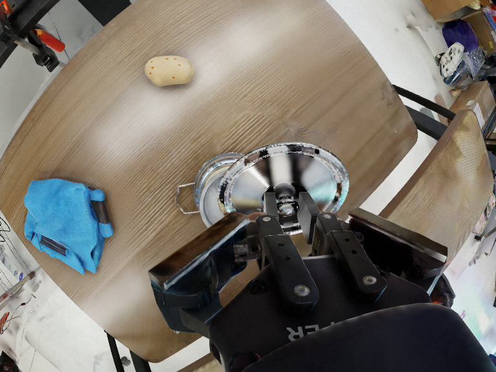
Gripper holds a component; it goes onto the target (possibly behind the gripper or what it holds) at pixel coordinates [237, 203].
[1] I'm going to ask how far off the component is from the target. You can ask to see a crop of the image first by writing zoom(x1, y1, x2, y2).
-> zoom(160, 90, 380, 310)
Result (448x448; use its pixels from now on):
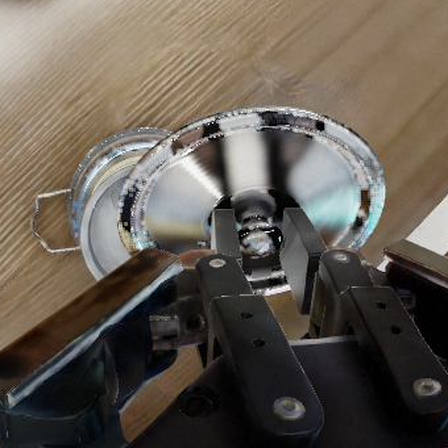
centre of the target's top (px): (157, 231)
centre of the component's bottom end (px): (252, 215)
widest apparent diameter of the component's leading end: 228 px
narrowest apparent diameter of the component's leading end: 157 px
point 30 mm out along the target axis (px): (164, 248)
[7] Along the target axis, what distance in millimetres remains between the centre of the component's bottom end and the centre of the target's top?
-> Hard to tell when looking along the axis: probably 26 to 49 mm. A side view would help.
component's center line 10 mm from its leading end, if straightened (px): (260, 220)
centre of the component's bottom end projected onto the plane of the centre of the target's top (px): (227, 198)
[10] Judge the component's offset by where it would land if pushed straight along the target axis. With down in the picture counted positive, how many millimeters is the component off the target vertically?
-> -14.2 mm
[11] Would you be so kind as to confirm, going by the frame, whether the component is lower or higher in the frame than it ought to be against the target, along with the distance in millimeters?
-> Higher, 14.2 mm
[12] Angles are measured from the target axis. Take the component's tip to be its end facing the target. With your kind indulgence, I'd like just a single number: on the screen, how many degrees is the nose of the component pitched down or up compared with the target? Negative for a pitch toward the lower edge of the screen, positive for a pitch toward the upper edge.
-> +36°
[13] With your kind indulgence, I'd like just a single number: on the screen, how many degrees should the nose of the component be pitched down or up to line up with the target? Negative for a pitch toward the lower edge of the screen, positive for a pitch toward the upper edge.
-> -36°
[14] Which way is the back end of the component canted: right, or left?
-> It's canted left.
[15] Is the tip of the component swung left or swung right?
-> It's swung right.
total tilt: 36 degrees
